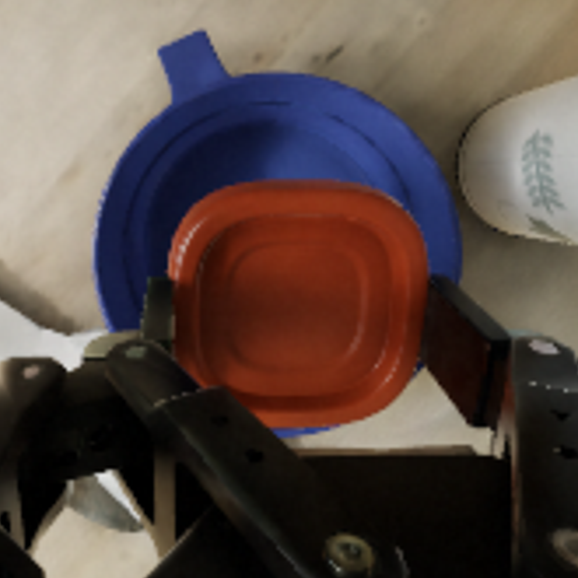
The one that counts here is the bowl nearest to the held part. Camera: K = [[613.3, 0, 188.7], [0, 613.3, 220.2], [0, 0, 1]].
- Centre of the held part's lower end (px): (292, 302)
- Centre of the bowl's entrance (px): (272, 257)
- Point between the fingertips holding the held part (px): (289, 299)
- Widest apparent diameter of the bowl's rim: 356 px
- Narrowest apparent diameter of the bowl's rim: 348 px
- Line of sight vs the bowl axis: 7°
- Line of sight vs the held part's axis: 25°
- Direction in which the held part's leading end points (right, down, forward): [-0.02, -0.26, 0.97]
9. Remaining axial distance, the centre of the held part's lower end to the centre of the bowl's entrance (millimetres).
Hard to tell when looking along the axis: roughly 9 to 27 mm. A look from the side would settle it.
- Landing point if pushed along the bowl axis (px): (289, 295)
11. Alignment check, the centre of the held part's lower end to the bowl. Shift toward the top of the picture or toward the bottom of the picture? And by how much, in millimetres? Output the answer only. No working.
11 mm up
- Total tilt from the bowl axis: 13°
